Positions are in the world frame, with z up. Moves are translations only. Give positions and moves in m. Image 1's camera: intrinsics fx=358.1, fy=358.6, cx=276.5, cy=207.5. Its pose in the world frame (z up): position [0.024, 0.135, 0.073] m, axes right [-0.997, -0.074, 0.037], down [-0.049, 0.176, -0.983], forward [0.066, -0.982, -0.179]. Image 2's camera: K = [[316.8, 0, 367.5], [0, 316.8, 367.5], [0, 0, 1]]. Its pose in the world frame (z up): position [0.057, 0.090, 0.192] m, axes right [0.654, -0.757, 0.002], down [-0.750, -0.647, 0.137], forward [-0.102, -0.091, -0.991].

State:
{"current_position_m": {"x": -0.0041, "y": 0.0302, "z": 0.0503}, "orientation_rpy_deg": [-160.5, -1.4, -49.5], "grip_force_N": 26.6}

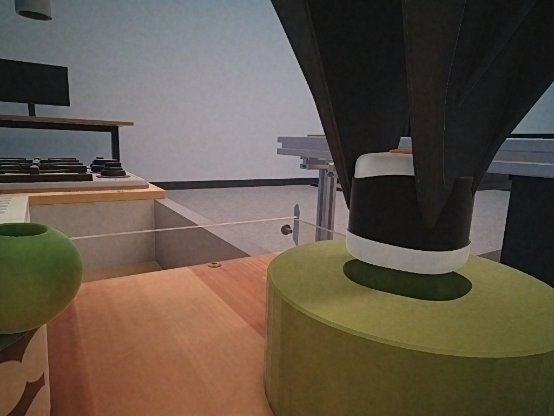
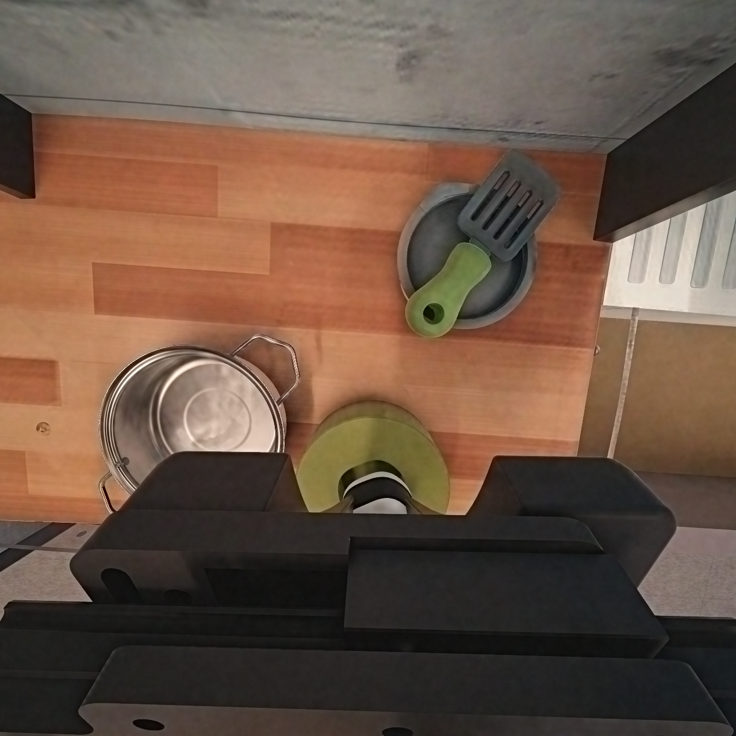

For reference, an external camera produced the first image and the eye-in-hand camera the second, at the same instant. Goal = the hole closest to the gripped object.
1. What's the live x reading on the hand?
-0.0041 m
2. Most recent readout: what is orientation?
[-160.5, -1.4, -49.5]
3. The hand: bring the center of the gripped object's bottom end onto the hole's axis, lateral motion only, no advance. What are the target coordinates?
{"x": -0.0039, "y": 0.0339, "z": 0.0503}
